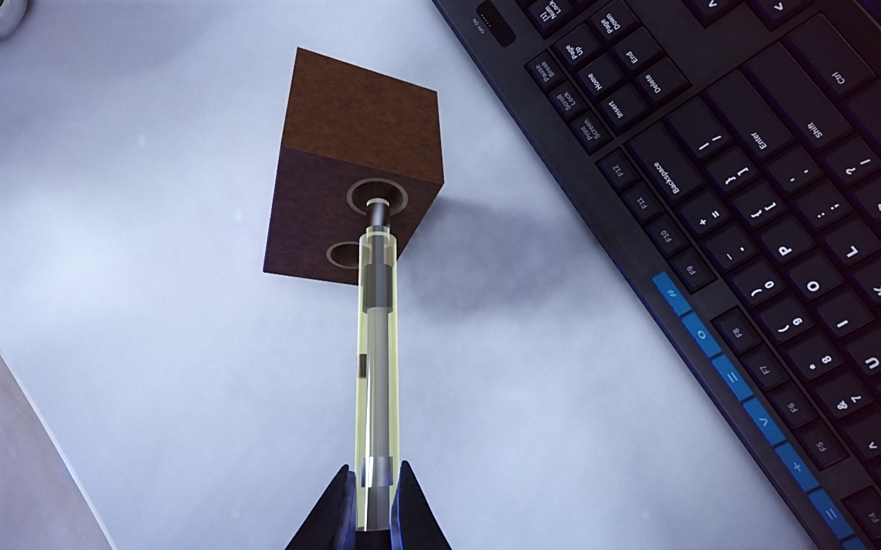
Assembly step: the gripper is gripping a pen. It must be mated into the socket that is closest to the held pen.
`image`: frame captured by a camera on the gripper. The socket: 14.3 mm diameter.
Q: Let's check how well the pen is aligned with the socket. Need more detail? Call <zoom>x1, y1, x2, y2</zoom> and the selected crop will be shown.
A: <zoom>290, 140, 470, 320</zoom>
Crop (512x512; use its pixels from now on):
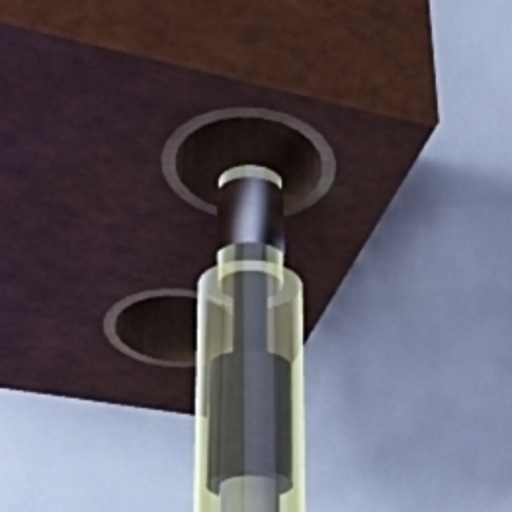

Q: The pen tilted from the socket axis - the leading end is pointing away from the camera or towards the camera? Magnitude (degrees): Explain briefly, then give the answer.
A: If it were straight, the pen would be seen about 51° from end-on
It's seen about 57° from end-on
Its back end leans 57 - 51 = 6° away from the camera, so its leading end points towards the camera
So: Towards, 6°

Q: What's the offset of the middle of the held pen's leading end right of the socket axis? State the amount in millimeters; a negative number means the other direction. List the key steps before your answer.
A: Leading end at (250, 182), socket at (249, 167)
Gap along the axis ≈ 2.1 mm
Pushed straight in, it lands at (250, 166)
Its miss has a component of 1.5 px right
Scale that way ≈ 10.3 px/mm
Offset = 1.5 / 10.3 = 0.1 mm
So: 0.1

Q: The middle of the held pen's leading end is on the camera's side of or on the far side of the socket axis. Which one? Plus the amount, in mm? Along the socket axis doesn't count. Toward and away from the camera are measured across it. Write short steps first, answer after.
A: Leading end at (250, 182), socket at (249, 167)
Gap along the axis ≈ 2.1 mm
Pushed straight in, it lands at (250, 166)
Its miss has a component of 1.1 px towards the camera
Scale that way ≈ 6.66 px/mm
Offset = 1.1 / 6.66 = 0.2 mm
So: Camera's side, 0.2 mm
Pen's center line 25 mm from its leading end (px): (250, 421)
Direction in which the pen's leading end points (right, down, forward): [-0.05, -0.92, 0.40]
